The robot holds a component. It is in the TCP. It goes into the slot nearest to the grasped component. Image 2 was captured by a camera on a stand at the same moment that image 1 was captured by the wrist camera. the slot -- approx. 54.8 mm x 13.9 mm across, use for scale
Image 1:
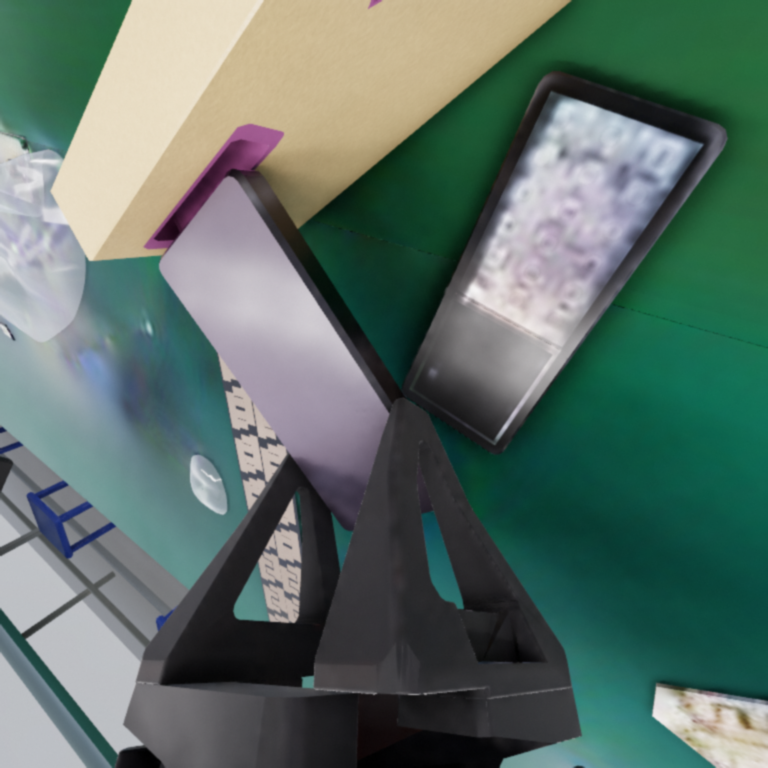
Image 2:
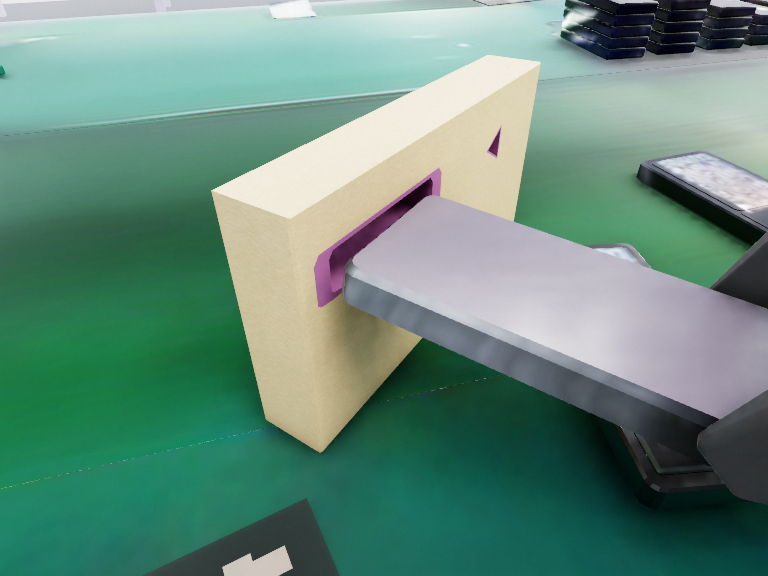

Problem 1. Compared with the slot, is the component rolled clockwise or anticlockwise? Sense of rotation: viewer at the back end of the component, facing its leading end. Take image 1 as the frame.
Clockwise

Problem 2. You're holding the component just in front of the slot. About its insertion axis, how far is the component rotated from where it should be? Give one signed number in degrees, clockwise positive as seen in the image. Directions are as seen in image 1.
+4°

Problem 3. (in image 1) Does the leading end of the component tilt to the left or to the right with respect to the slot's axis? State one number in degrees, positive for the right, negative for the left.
-7

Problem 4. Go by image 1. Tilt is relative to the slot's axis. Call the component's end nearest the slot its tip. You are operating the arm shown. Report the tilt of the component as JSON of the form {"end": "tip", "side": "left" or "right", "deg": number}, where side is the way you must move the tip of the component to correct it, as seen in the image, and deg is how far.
{"end": "tip", "side": "right", "deg": 7}
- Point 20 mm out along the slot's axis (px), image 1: (236, 255)

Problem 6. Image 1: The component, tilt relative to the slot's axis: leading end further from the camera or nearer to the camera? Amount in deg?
Nearer, 1°

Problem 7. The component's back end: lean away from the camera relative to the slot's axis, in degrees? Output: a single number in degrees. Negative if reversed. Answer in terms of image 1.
1
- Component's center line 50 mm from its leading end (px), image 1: (287, 346)
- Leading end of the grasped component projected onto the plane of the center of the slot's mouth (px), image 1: (195, 207)
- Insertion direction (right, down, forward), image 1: [-0.43, -0.90, -0.12]
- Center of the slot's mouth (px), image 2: (387, 230)

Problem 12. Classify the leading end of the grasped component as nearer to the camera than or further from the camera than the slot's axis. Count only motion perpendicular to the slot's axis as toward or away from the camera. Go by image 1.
Further
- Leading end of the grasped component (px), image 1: (200, 217)
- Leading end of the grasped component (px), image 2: (386, 239)
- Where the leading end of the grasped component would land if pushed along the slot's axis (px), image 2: (376, 235)
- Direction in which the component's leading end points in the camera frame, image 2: [-0.87, -0.37, 0.33]
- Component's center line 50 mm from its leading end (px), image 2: (556, 305)
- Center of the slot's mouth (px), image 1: (206, 197)
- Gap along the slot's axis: 3.6 mm
